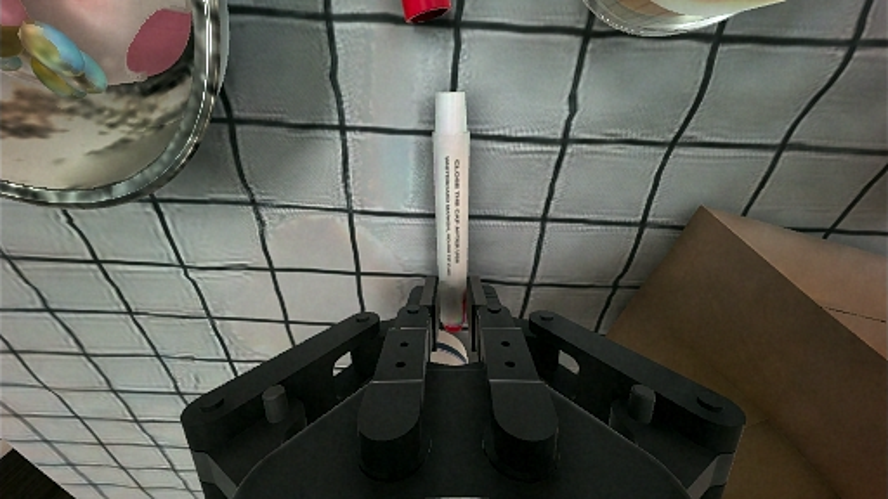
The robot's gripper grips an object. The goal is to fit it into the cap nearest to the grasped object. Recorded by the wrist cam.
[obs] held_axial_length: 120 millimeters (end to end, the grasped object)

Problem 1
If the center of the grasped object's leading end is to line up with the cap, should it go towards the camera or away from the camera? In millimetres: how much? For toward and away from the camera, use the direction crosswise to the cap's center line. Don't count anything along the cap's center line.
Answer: Can't tell exactly from this view: probably between 8.0 mm towards and 4.0 mm away. I'd look again from closer, or from another side.

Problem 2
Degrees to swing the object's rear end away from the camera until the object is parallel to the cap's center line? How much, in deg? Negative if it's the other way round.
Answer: 0

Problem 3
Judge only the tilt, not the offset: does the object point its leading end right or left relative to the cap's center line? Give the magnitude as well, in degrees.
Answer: right, 12°

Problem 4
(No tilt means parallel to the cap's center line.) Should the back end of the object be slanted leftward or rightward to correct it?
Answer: It should be slanted rightward.

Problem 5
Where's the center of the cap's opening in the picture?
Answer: (428, 15)

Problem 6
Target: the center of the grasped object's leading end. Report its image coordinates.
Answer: (450, 92)

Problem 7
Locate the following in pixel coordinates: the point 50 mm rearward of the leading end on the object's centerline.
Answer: (451, 214)

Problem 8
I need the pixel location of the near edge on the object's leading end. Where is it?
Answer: (450, 92)

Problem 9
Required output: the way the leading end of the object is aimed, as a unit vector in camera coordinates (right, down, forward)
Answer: [-0.02, -0.87, -0.49]

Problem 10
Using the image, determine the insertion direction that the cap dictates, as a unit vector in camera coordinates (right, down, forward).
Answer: [-0.23, -0.85, -0.47]

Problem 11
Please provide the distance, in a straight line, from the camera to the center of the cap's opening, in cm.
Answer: 12.9 cm

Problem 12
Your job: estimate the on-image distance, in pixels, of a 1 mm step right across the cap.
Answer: 3.0

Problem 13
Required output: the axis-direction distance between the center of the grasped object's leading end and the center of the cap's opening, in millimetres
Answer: 24.3 mm

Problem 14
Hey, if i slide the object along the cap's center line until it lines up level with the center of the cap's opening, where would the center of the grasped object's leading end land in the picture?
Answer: (434, 13)

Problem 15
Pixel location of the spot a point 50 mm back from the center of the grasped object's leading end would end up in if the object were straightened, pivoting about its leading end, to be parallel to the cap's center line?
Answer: (474, 211)
